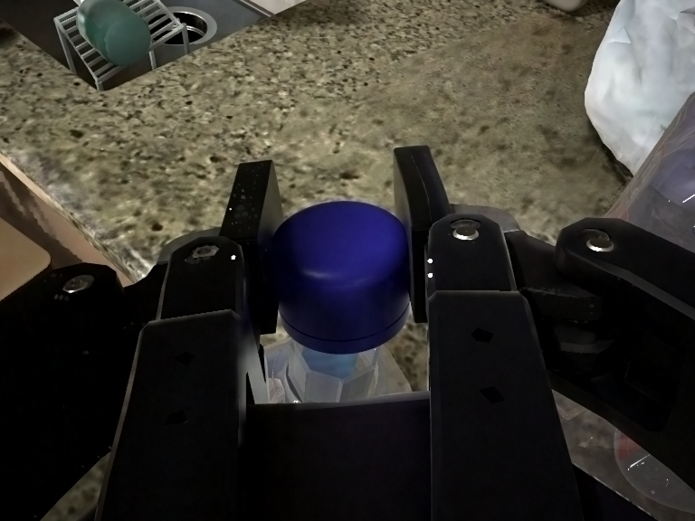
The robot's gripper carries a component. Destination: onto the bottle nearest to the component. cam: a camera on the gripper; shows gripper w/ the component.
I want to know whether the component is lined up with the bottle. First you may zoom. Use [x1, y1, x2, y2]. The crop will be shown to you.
[160, 170, 450, 460]
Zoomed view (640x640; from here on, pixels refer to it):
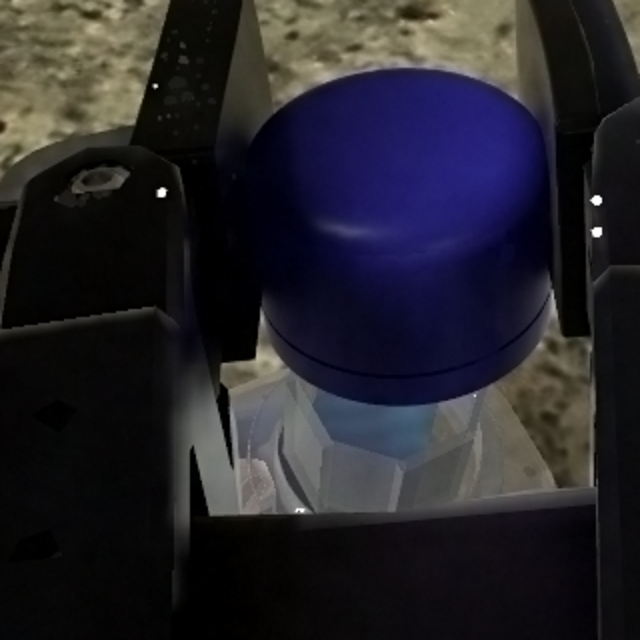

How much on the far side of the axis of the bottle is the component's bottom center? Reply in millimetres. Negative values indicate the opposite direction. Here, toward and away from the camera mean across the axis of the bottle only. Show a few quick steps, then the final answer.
Bottom at (407,301), bottle at (390,377)
Gap along the axis ≈ 19.2 mm
Pushed straight on, it lands at (391,393)
Its miss has a component of 15.9 px toward the camera
Scale that way ≈ 7.65 px/mm
Offset = 15.9 / 7.65 = 2.1 mm
Answer: -2.1

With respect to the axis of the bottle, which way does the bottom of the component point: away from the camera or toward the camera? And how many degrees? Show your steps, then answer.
If it were straight, the component would be seen about 34° from end-on
It's seen about 47° from end-on
Its tail end leans 47 - 34 = 13° away from the camera, so its bottom points toward the camera
Answer: toward, 13 degrees

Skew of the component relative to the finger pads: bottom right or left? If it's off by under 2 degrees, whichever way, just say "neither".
neither

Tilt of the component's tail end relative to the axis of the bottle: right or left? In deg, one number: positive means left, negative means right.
+11
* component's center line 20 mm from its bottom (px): (394,141)
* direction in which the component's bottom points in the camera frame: [0.06, 0.79, 0.61]
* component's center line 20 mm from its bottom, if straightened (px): (429,178)
